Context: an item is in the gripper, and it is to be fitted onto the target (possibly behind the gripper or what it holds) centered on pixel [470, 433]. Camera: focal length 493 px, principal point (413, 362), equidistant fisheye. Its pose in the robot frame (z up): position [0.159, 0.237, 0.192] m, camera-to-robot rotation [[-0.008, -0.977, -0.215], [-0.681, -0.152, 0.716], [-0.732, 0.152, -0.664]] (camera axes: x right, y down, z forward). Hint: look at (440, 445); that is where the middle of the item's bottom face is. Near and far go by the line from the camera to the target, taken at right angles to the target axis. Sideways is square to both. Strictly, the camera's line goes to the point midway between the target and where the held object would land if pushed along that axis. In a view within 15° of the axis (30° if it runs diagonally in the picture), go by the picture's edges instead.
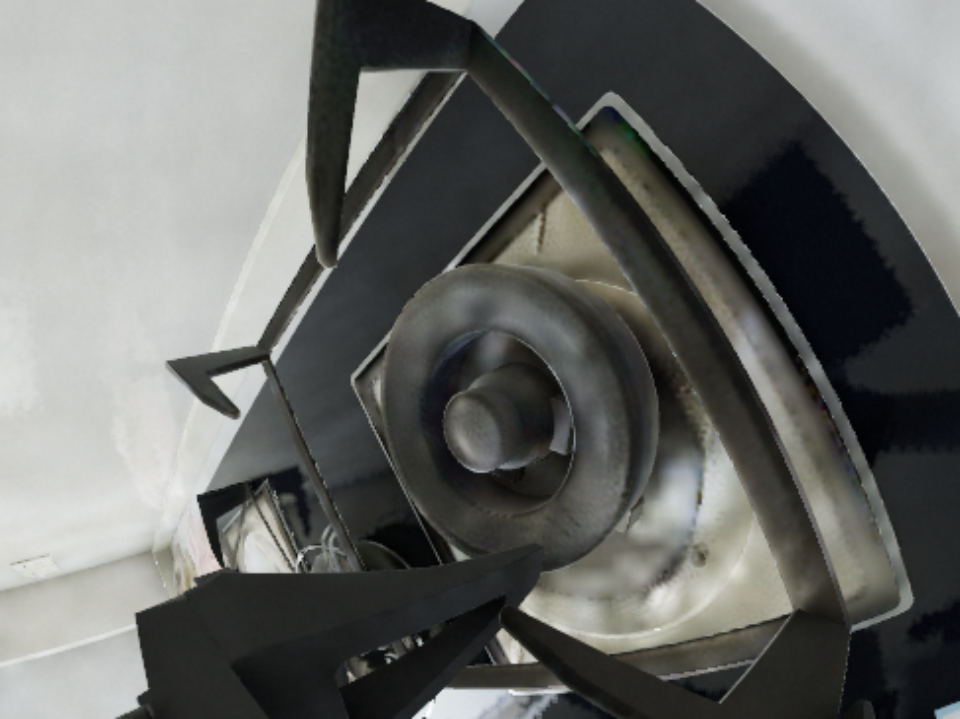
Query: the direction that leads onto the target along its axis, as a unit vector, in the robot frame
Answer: [0.00, 0.00, -1.00]

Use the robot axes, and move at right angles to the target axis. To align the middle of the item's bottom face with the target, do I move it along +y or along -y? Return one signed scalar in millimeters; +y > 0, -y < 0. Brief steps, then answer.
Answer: Move toward the bottom of the picture ≈ -0.2 mm, along [-0.86, -0.50, 0.00]
Move to the far side ≈ -10.7 mm, along [-0.50, 0.86, 0.00]
y: -0.2 × -0.5 + -10.7 × 0.86 = -9.1 mm
=> -9.1

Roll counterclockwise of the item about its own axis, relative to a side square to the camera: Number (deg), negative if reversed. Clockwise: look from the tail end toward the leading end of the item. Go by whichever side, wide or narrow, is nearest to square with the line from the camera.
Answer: +7

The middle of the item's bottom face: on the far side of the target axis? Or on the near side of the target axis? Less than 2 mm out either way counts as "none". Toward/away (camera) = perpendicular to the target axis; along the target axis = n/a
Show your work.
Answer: Leading end at (440, 445), target at (470, 433)
Gap along the axis ≈ 6.3 mm
Pushed straight on, it lands at (452, 441)
Its miss has a component of 19.6 px to the far side
Scale that way ≈ 1.82 px/mm
Offset = 19.6 / 1.82 = 10.8 mm
=> far side

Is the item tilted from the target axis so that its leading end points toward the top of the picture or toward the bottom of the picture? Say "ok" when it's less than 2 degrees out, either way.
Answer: ok

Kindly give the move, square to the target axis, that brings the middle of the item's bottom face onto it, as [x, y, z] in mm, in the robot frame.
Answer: [5.6, -9.2, 0.0]

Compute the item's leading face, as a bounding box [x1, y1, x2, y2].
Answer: [256, 16, 854, 686]

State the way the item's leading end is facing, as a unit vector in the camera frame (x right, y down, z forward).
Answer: [0.73, -0.17, 0.67]

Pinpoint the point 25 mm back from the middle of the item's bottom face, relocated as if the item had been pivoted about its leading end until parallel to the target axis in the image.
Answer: (391, 463)
